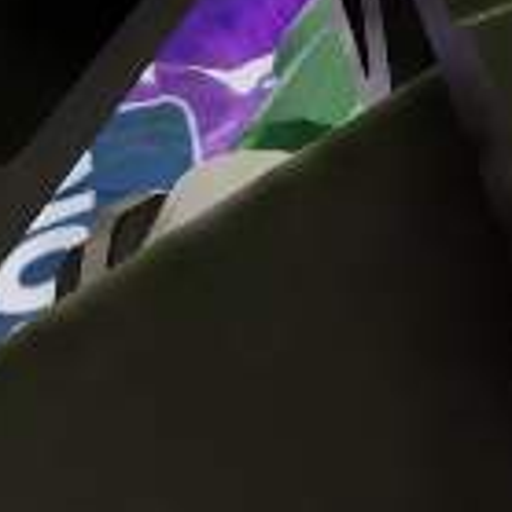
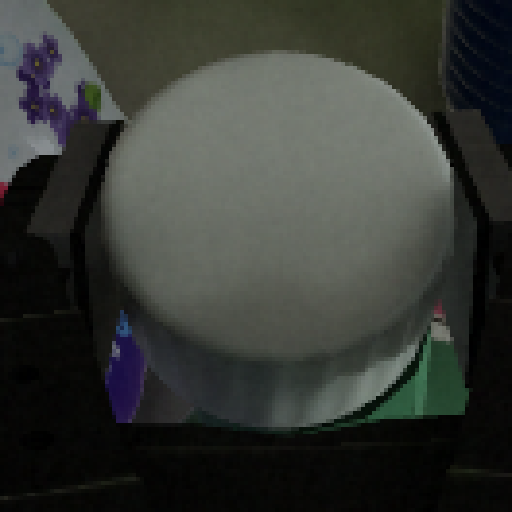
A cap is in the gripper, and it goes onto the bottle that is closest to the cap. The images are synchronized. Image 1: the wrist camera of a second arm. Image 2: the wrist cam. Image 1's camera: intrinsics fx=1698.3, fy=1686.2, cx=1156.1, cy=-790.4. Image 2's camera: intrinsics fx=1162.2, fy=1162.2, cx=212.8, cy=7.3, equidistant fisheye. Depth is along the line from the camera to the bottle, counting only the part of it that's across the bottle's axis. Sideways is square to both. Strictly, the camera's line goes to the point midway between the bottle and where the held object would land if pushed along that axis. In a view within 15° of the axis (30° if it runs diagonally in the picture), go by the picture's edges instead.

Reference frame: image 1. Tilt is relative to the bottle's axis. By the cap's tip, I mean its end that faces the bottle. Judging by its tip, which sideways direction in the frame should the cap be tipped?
Right
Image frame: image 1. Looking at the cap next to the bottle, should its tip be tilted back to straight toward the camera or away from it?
Its tip should be tilted back away from the camera.
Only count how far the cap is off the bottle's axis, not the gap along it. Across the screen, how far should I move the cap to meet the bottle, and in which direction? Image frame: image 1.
3 mm to the right
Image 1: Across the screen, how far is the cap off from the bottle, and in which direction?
3 mm to the left
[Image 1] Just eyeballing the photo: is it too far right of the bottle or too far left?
It's too far left.
